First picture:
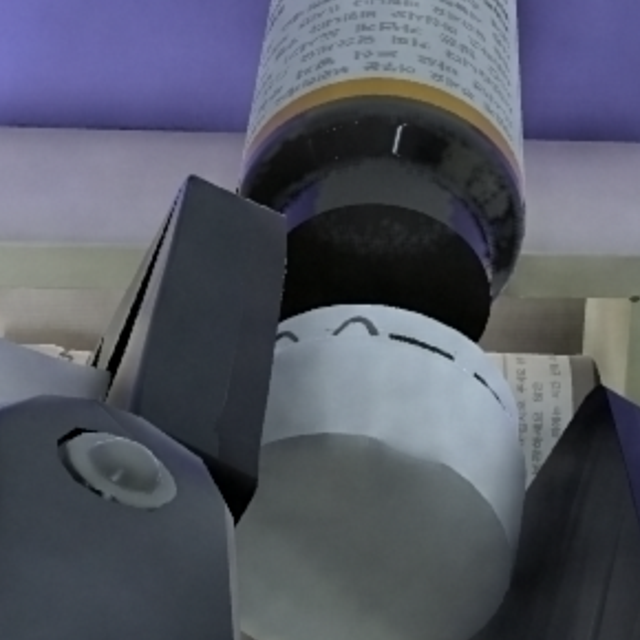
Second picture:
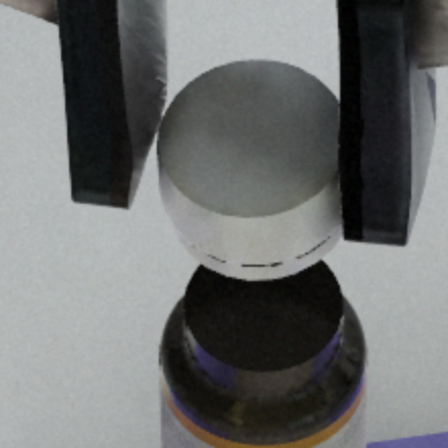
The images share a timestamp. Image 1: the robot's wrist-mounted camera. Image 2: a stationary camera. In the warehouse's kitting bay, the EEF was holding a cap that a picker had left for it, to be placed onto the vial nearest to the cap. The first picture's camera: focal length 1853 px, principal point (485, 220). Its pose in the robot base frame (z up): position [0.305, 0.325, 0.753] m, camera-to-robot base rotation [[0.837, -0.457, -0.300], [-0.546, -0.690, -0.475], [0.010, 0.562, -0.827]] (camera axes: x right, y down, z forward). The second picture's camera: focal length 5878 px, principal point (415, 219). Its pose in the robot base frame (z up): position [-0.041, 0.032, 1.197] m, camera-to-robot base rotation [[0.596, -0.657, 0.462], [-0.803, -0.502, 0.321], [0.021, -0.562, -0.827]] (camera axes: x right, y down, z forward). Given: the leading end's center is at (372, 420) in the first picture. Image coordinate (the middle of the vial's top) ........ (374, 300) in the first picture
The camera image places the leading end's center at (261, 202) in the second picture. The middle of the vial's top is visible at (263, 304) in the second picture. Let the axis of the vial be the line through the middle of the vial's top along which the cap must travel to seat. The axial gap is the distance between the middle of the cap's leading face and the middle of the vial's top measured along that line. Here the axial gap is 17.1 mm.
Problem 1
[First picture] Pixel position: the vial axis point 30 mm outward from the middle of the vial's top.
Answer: (356, 577)
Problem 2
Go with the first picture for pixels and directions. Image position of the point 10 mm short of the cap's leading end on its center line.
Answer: (354, 520)
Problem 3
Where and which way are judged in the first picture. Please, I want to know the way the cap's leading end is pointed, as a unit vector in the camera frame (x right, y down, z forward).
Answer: [0.06, -0.57, 0.82]
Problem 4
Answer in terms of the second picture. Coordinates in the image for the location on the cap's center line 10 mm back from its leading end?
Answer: (255, 154)
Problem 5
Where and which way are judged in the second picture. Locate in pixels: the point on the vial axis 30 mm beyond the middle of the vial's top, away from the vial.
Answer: (263, 154)
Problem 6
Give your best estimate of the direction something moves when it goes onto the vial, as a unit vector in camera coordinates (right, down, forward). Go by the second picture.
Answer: [-0.02, 0.56, 0.83]
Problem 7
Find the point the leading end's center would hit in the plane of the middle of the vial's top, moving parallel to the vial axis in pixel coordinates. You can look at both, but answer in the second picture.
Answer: (261, 287)
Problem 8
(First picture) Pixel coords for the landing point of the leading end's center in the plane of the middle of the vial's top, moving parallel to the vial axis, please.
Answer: (381, 277)
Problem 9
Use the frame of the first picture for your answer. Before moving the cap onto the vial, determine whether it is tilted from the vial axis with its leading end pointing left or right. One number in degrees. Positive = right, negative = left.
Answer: 4
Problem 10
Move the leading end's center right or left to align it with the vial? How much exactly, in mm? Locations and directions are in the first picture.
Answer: left, 0.4 mm
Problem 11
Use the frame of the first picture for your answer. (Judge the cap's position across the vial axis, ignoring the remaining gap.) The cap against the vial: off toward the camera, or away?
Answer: toward the camera
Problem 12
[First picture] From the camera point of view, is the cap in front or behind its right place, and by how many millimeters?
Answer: In front, 2.3 mm
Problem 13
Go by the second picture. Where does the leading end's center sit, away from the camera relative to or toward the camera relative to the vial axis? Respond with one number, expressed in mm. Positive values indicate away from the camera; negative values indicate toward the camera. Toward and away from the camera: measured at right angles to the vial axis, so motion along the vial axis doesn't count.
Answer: 2.3
